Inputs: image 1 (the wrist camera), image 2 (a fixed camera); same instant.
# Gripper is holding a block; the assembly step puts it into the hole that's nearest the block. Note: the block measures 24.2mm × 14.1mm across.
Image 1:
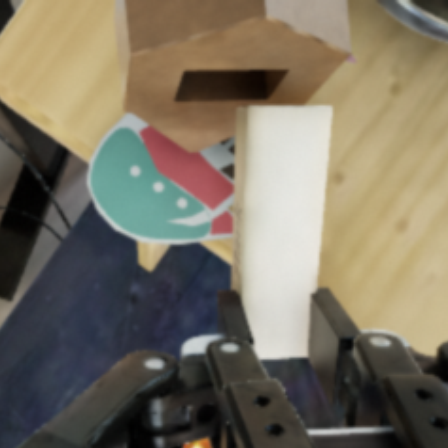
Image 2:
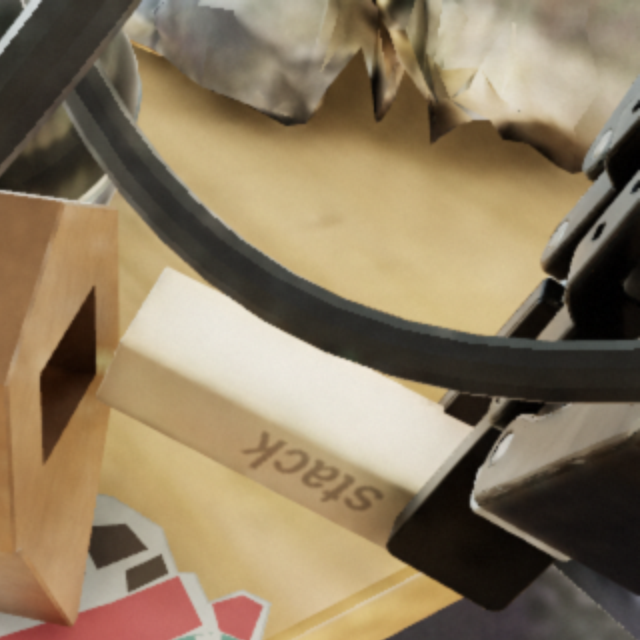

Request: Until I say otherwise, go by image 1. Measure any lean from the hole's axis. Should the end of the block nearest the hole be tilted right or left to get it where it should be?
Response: left

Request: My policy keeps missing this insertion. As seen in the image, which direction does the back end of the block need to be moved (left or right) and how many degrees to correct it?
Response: Right, 8 degrees

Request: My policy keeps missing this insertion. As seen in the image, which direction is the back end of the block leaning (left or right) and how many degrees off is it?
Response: Left, 8 degrees

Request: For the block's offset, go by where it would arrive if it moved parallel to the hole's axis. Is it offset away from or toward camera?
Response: Away

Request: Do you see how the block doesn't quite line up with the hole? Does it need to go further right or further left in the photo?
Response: It needs to go further left.

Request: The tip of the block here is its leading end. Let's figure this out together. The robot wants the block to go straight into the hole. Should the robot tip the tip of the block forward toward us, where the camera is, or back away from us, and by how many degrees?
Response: Back away from us, 19 degrees.

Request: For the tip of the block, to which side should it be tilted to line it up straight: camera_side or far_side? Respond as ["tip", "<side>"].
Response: ["tip", "far_side"]

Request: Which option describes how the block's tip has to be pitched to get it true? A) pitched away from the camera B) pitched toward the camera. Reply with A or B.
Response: A
